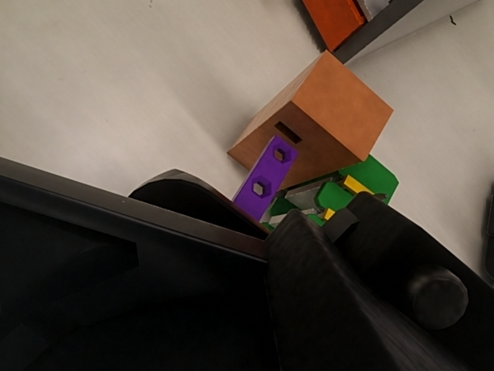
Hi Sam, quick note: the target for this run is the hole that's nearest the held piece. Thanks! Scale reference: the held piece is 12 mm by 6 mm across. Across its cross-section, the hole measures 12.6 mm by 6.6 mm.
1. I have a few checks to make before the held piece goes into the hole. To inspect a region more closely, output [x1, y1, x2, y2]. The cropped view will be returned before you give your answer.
[220, 90, 370, 240]
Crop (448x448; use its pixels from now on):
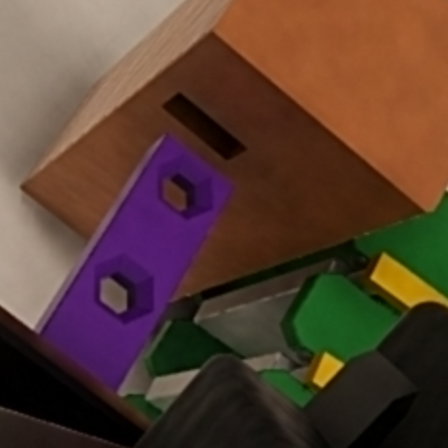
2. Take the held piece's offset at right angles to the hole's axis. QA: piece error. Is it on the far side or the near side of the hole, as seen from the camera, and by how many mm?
Near side, 1.9 mm
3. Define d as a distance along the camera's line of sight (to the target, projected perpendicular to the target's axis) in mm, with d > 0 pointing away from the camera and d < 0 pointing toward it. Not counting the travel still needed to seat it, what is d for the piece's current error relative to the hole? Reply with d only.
-1.9
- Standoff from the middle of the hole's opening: 7.2 mm
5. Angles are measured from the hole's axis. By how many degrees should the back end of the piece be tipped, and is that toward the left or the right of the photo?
2°, toward the left.
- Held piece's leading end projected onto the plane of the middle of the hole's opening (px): (217, 128)
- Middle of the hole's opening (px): (203, 127)
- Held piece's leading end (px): (191, 167)
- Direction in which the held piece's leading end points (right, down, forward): [0.47, -0.75, 0.47]
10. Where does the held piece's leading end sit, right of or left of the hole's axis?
Right
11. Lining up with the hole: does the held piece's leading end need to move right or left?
Left
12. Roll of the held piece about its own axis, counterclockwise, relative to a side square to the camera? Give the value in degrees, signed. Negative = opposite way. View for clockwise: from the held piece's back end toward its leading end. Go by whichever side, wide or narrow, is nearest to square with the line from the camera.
-12
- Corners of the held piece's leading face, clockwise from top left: (147, 149), (168, 131), (236, 185), (214, 201)
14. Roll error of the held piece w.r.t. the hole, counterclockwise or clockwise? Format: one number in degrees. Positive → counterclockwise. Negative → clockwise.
1
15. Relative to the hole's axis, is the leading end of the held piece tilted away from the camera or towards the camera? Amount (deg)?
Away, 10 degrees
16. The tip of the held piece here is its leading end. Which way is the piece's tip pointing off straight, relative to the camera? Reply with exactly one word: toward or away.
away
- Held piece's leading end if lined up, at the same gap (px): (178, 165)
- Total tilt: 10 degrees
